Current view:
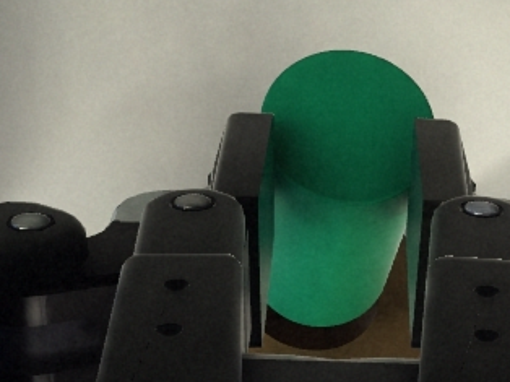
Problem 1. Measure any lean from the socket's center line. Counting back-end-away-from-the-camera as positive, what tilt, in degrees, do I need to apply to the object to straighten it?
13 degrees
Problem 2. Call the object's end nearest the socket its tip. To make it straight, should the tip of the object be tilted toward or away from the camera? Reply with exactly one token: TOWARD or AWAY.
TOWARD
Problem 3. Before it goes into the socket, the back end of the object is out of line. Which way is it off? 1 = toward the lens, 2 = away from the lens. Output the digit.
1
